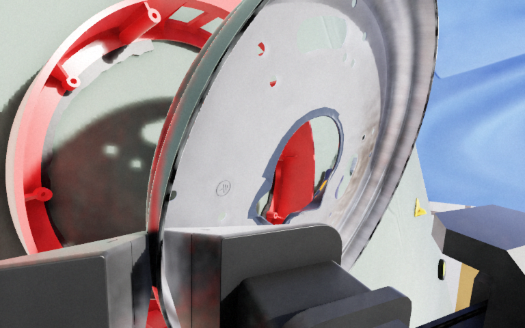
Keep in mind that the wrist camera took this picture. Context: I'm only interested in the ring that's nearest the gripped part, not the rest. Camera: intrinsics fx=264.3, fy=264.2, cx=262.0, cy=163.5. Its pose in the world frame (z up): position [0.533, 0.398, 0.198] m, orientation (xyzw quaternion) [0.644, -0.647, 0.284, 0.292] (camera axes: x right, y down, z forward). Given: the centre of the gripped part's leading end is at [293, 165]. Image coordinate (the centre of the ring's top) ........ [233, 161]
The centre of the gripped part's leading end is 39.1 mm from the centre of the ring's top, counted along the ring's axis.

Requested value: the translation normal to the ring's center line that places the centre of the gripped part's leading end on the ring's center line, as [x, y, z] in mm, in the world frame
[2.8, 17.3, 0.0]
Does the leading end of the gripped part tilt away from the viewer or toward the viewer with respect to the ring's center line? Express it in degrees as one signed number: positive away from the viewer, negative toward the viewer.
0
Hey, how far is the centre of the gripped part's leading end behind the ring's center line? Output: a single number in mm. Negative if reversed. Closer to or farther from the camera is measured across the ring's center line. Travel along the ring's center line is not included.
17
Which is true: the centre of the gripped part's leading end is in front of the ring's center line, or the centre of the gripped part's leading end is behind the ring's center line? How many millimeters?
Behind, 17 mm
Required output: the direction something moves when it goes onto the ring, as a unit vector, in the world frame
[0.00, 0.00, -1.00]
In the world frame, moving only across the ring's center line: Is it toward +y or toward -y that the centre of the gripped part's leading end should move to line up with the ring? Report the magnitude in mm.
+y, 17 mm
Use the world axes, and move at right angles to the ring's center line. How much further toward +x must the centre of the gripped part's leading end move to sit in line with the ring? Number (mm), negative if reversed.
3
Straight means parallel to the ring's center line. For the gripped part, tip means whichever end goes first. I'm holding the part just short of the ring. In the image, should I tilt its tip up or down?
Down
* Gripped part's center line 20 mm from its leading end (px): [318, 177]
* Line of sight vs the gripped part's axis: 57 degrees
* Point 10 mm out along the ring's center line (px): [243, 161]
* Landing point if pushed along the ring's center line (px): [250, 165]
